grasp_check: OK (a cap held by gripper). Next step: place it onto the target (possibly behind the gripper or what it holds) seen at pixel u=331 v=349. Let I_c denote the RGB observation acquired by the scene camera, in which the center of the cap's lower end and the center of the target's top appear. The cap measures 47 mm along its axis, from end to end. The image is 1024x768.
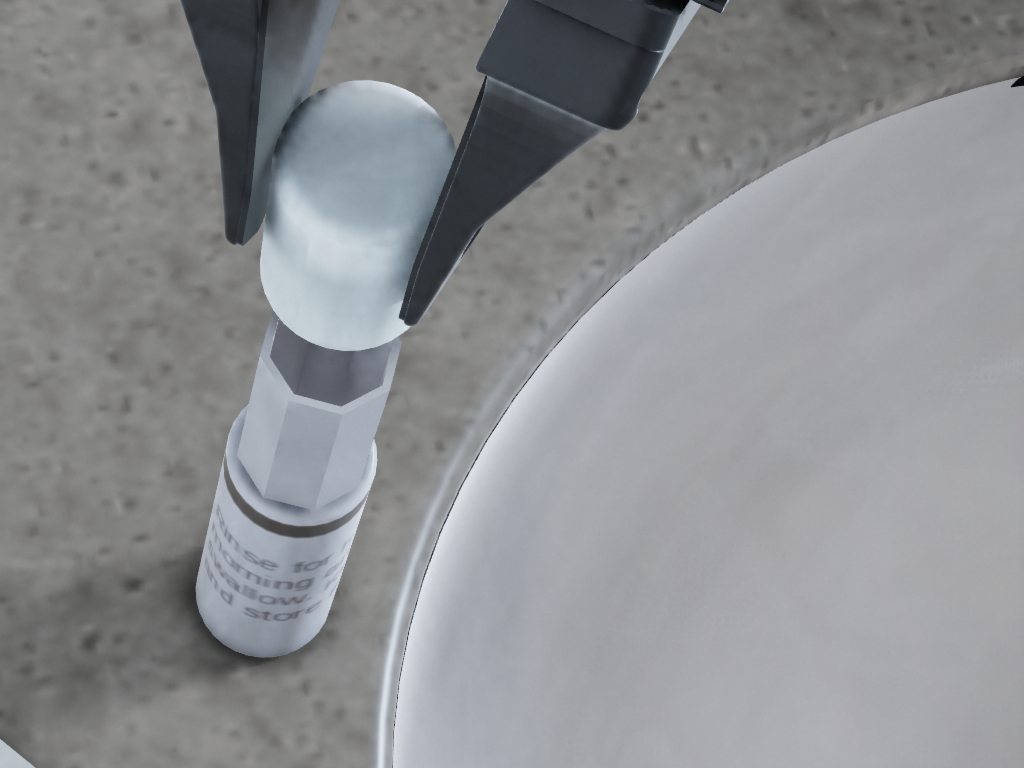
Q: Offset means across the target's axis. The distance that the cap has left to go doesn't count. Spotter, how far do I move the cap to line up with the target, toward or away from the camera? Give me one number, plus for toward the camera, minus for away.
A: +12.4 mm
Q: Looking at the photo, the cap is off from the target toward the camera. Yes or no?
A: No
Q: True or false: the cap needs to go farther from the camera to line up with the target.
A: False
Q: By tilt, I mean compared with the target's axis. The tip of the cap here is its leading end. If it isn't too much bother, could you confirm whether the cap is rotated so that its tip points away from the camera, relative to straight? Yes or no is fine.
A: Yes
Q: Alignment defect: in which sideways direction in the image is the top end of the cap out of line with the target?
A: Left
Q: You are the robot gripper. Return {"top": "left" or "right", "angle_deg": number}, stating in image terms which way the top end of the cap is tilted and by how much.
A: {"top": "left", "angle_deg": 2}
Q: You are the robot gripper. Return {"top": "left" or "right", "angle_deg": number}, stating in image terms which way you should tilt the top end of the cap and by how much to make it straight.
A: {"top": "right", "angle_deg": 2}
